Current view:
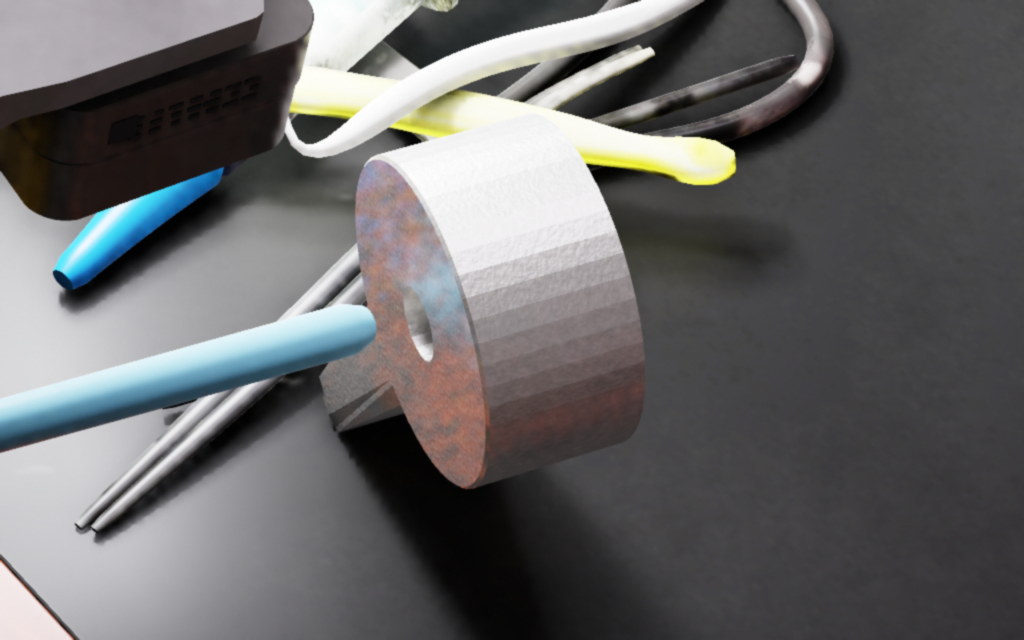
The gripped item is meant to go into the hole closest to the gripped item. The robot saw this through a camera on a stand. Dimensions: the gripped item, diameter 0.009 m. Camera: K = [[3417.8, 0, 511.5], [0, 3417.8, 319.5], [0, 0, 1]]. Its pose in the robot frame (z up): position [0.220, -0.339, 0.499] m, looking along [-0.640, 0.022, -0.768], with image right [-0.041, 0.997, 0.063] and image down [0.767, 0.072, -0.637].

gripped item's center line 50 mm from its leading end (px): [125, 391]
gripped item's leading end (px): [364, 325]
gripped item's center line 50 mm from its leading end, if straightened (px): [87, 405]
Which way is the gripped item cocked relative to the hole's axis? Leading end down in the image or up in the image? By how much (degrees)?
down, 0.5 deg
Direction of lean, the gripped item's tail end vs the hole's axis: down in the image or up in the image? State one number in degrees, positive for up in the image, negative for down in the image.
0.5
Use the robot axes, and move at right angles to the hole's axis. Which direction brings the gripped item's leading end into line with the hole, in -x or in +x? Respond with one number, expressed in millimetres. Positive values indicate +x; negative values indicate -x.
5.7
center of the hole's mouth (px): [418, 323]
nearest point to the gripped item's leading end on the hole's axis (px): [378, 335]
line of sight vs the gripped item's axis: 53.9 deg
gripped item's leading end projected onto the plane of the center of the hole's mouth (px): [403, 313]
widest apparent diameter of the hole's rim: 79 px
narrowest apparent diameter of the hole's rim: 21 px
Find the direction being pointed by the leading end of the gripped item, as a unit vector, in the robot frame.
[-0.59, 0.75, -0.29]
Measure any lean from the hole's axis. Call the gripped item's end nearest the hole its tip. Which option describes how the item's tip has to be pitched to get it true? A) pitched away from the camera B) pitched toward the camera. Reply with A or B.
B
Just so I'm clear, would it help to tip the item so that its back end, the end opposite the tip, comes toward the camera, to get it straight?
No
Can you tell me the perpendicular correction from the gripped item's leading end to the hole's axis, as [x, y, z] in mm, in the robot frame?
[5.7, 2.7, 4.5]
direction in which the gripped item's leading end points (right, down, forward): [0.75, -0.21, 0.62]
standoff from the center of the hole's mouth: 7.3 mm
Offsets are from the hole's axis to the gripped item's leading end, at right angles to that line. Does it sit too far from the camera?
Yes.
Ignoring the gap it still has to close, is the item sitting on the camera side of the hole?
No
